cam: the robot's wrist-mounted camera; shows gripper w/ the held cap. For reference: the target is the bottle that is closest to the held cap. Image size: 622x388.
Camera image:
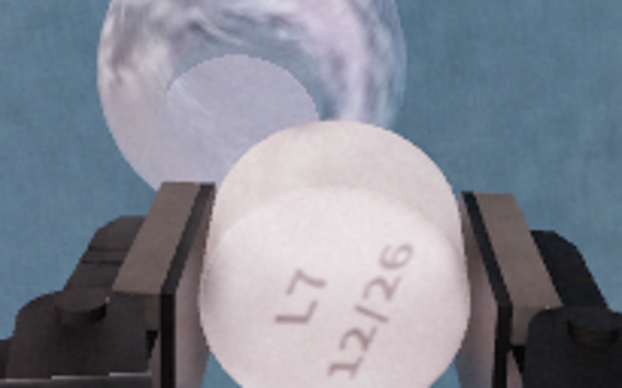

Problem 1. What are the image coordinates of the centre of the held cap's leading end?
(335, 232)
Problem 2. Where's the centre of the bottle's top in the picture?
(238, 136)
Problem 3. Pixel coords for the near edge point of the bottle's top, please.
(243, 54)
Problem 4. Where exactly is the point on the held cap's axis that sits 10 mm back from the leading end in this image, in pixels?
(335, 274)
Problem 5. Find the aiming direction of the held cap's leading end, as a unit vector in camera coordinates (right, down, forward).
[0.03, -0.36, 0.93]
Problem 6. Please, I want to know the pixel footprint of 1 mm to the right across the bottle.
6.4
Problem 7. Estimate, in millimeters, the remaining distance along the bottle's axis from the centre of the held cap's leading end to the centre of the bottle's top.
32.3 mm
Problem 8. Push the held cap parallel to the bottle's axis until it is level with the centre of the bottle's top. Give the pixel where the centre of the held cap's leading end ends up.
(331, 151)
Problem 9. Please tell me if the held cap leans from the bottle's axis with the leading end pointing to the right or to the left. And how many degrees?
1° right
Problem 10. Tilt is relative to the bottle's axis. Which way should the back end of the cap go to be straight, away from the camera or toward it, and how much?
Toward the camera, 8 degrees.
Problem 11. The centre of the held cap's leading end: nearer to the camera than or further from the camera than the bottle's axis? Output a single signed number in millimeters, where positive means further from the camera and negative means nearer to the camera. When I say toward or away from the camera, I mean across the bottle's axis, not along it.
1.3
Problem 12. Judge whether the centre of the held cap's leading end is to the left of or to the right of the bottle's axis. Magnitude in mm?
14.7 mm right
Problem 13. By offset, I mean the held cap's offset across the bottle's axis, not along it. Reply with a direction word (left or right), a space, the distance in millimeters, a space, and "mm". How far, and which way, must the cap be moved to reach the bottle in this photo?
left 14.7 mm
